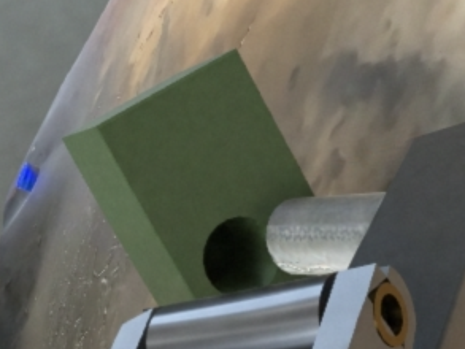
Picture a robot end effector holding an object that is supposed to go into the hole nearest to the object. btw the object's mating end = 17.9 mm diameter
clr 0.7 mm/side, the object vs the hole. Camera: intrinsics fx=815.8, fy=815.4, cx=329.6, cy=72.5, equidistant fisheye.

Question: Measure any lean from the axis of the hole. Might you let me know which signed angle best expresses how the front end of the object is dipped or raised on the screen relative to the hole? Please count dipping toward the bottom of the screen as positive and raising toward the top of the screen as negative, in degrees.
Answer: +5°
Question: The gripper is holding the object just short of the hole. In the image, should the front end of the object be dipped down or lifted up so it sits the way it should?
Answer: up
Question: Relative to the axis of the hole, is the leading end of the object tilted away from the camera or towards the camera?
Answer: Towards
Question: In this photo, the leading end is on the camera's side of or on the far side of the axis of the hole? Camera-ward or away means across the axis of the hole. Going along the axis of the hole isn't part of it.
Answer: Far side
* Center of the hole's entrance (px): (241, 257)
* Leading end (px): (293, 236)
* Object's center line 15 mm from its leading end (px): (339, 235)
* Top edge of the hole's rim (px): (247, 216)
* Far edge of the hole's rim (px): (279, 262)
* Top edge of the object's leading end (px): (296, 198)
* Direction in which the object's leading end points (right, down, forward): [-0.71, 0.15, 0.69]
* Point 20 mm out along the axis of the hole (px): (278, 264)
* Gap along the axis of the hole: 0.004 m
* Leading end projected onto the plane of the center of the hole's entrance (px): (286, 235)
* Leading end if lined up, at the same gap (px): (248, 258)
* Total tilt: 16 degrees
